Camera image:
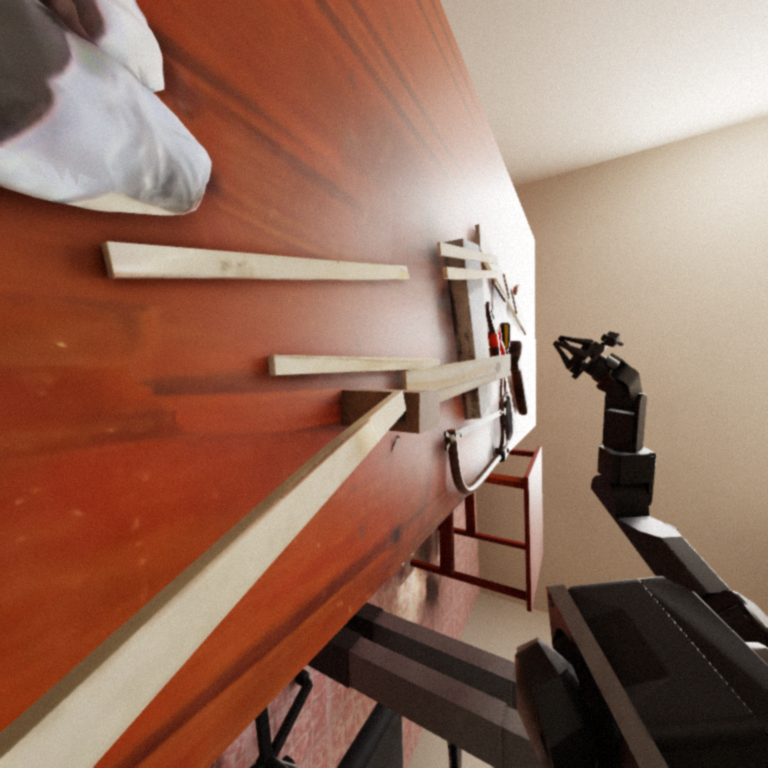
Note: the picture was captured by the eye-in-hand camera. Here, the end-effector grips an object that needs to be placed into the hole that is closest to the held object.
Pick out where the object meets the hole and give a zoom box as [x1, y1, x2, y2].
[340, 360, 440, 460]
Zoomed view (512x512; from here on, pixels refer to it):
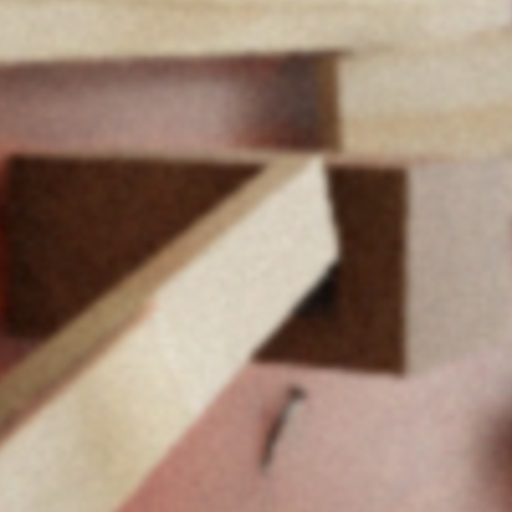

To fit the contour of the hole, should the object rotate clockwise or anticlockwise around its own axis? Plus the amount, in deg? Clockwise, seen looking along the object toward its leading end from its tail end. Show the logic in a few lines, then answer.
Across its leading end, its midline runs from [302, 151] to [320, 257]
Matched to the hole, that would run from [306, 151] to [317, 257]
So it's rolled about 4° anticlockwise
Final answer: 4° clockwise

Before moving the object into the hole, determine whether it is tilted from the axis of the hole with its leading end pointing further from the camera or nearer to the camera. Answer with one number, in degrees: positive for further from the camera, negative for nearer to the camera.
6

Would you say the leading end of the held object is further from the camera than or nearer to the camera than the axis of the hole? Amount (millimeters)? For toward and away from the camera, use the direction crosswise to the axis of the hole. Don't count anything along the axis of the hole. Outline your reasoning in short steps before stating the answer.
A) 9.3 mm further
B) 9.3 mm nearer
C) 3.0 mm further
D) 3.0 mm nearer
Leading end at [311, 205], hole at [313, 261]
Gap along the axis ≈ 15.0 mm
Pushed straight in, it lands at [357, 199]
Its miss has a component of 53.0 px nearer to the camera
Scale that way ≈ 5.71 px/mm
Offset = 53.0 / 5.71 = 9.3 mm
Final answer: B
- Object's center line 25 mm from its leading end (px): [251, 265]
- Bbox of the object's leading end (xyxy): [282, 150, 340, 258]
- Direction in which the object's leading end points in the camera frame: [0.37, -0.28, 0.89]
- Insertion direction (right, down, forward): [0.51, -0.02, 0.86]
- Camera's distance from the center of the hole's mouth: 27.4 cm
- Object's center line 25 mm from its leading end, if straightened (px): [224, 215]
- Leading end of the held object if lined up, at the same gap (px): [266, 270]
